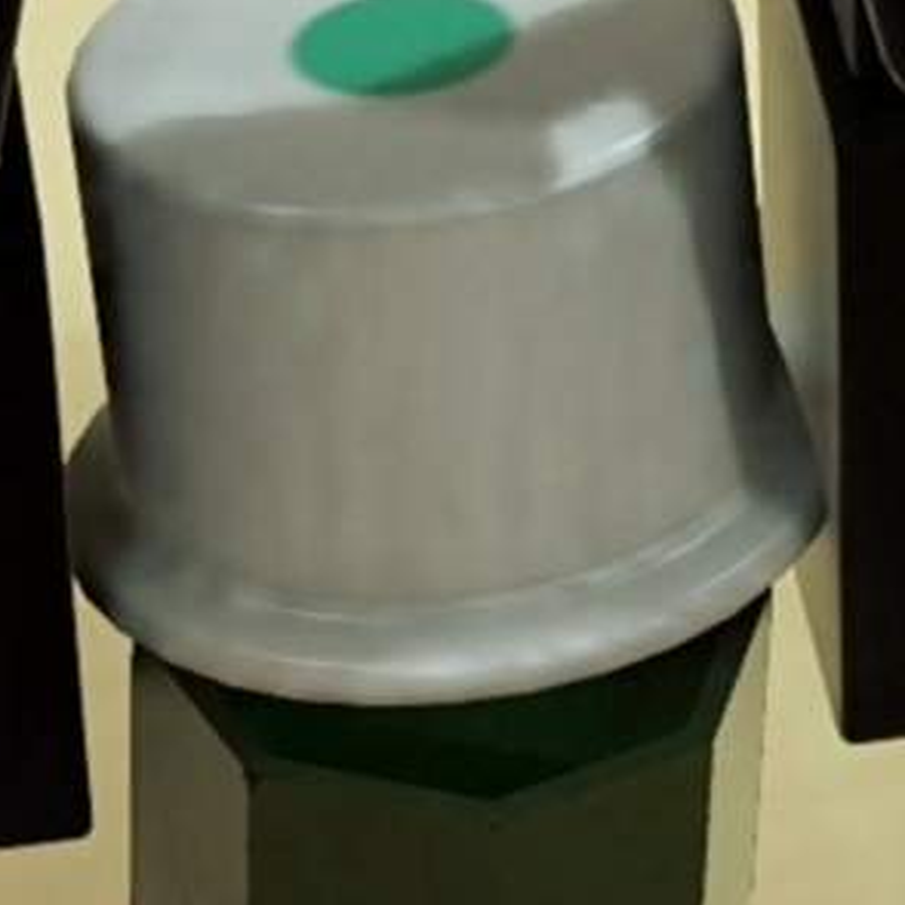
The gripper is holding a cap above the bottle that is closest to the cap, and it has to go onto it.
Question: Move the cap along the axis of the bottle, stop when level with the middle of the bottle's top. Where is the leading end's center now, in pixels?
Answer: (452, 571)
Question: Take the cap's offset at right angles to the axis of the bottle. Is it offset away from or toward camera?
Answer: Away
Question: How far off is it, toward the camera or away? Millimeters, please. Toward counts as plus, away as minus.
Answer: -2.2 mm
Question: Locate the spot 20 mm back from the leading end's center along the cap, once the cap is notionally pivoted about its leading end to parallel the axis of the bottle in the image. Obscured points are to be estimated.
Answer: (467, 148)
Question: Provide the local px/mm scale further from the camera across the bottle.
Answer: 14.5
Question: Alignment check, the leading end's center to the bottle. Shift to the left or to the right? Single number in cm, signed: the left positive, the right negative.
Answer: -0.02
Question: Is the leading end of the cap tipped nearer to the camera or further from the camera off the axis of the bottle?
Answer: Nearer
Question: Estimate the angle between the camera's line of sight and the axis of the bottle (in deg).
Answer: 48.7°
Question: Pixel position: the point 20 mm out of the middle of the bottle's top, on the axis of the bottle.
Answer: (468, 261)
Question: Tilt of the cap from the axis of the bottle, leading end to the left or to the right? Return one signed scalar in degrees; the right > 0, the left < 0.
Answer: 7.8
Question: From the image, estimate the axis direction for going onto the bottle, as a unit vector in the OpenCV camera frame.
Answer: [-0.08, 0.78, 0.62]
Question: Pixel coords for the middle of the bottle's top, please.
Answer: (456, 602)
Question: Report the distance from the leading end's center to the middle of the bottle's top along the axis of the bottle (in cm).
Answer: 0.46 cm
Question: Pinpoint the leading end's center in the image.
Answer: (454, 494)
